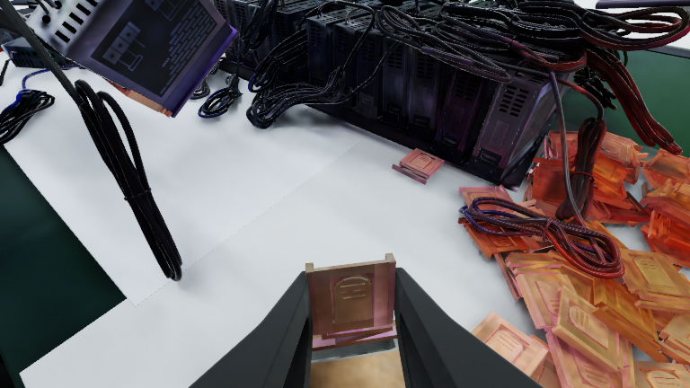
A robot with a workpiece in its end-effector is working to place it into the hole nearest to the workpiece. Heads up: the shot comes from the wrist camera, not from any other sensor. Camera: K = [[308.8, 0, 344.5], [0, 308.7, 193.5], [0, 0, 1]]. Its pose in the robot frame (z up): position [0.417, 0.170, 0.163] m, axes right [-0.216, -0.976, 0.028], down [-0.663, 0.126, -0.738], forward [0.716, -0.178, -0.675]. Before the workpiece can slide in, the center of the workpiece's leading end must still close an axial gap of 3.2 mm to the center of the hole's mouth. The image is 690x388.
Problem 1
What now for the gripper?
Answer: Shift the workpiece 2.9 mm left. Then slide it straight in.

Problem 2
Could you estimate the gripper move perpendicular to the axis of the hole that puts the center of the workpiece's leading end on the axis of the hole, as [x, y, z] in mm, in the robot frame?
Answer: [0.8, 2.8, -0.2]

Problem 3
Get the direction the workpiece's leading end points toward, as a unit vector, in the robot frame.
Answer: [-0.29, 0.00, -0.96]

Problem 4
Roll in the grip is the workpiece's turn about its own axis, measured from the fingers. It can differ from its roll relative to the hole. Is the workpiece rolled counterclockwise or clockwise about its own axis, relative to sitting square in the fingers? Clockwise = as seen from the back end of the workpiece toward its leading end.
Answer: Counterclockwise

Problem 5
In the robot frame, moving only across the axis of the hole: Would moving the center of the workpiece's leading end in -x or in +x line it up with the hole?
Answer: +x

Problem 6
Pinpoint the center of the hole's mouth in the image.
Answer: (345, 346)

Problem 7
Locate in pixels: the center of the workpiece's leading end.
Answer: (353, 340)

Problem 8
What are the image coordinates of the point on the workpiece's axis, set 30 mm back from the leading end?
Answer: (351, 277)

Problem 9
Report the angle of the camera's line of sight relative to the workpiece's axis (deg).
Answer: 38.6°

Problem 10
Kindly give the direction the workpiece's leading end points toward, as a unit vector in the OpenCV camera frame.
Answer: [0.03, 0.90, 0.44]

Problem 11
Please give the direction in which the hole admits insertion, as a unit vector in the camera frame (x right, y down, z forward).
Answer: [0.04, 0.90, 0.44]

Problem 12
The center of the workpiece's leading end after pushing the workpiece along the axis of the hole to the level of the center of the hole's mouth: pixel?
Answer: (353, 346)

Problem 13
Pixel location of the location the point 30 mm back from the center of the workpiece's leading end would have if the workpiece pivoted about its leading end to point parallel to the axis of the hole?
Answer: (350, 277)
